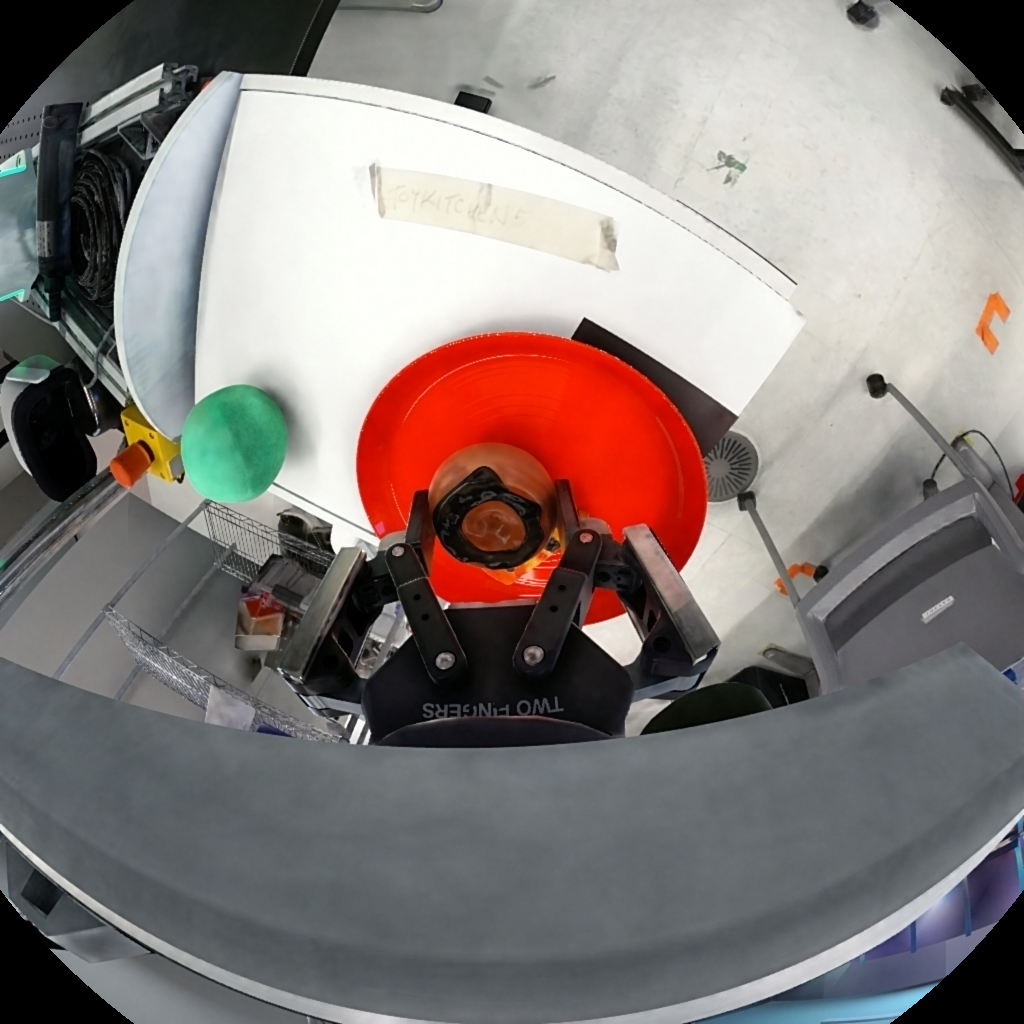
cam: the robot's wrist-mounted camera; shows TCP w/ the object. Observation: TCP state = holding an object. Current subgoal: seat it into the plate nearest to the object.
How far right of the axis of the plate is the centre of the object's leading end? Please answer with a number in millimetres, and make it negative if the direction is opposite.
-15.3

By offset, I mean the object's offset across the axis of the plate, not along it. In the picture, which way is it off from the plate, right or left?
left

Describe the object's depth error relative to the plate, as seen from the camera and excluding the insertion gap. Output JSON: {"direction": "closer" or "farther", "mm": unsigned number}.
{"direction": "closer", "mm": 10.0}

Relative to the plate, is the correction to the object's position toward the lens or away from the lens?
Away from the lens

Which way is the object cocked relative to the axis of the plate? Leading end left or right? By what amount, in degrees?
13 degrees left

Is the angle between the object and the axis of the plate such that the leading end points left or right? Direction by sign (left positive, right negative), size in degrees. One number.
+13
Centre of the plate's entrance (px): (521, 512)
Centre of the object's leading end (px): (493, 494)
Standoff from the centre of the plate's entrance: 6.3 mm
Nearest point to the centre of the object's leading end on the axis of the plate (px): (518, 519)
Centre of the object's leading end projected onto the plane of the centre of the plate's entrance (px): (496, 487)
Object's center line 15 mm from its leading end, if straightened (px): (486, 513)
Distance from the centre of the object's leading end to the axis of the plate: 18.3 mm
